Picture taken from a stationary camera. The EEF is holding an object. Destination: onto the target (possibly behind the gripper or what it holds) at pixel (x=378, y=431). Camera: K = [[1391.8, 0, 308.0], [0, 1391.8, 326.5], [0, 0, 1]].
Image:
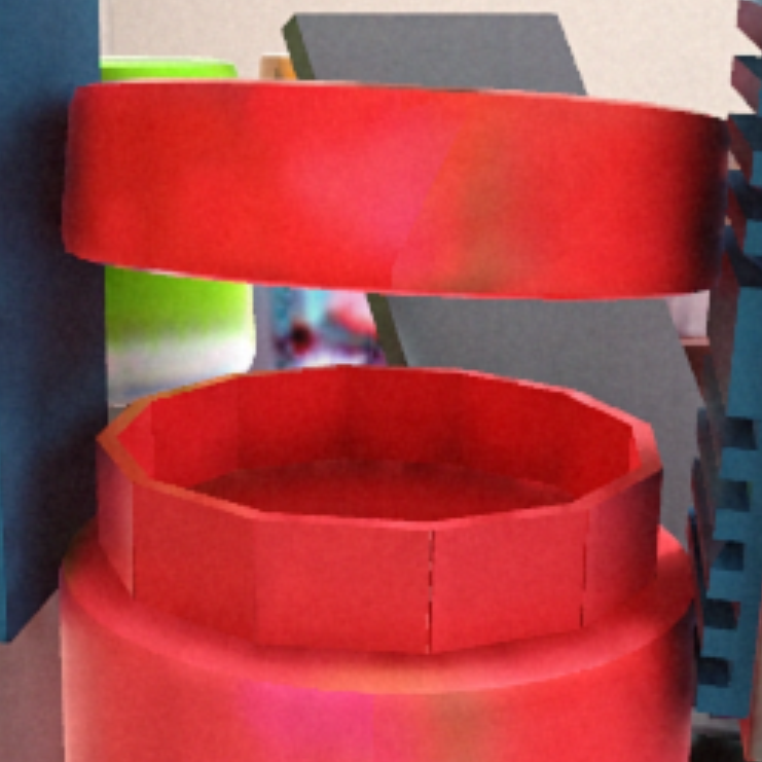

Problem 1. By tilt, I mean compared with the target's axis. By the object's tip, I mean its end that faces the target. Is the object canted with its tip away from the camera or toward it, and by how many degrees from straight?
Tip toward the camera, 6°
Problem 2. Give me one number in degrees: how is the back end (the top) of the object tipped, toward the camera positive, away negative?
-6°
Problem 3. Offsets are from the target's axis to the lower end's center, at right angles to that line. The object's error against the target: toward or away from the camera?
Away
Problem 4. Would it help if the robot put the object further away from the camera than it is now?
No
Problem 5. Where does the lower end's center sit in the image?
[387, 267]
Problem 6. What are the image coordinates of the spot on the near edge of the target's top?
[376, 529]
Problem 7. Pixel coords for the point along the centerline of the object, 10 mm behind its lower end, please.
[395, 130]
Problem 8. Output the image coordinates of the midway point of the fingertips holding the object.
[362, 618]
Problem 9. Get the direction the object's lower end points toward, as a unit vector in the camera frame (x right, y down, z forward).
[-0.05, 0.99, 0.11]
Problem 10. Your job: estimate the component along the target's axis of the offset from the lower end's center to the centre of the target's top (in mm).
12.0
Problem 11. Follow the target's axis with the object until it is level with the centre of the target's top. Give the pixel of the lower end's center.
[384, 425]
